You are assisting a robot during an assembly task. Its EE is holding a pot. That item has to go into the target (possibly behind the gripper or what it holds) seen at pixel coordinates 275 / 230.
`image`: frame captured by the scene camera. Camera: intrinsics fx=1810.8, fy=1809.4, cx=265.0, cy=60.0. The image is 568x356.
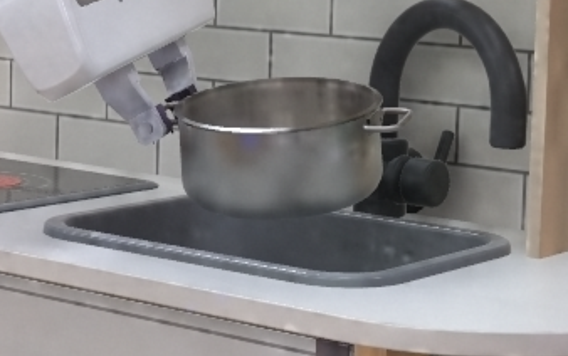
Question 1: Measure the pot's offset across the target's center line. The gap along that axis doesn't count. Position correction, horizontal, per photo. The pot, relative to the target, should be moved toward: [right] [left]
Left
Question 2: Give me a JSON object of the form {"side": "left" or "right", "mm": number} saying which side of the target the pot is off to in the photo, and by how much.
{"side": "right", "mm": 3.8}
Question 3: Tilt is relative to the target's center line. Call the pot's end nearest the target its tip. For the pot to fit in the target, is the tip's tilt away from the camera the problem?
Yes
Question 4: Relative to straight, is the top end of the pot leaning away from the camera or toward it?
It leans 9 degrees toward the camera.
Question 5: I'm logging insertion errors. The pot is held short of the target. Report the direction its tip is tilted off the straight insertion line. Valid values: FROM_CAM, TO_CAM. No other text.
FROM_CAM
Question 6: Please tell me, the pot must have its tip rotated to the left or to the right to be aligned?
To the left.
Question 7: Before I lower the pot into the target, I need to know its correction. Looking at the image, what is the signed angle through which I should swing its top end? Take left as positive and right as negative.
-5°
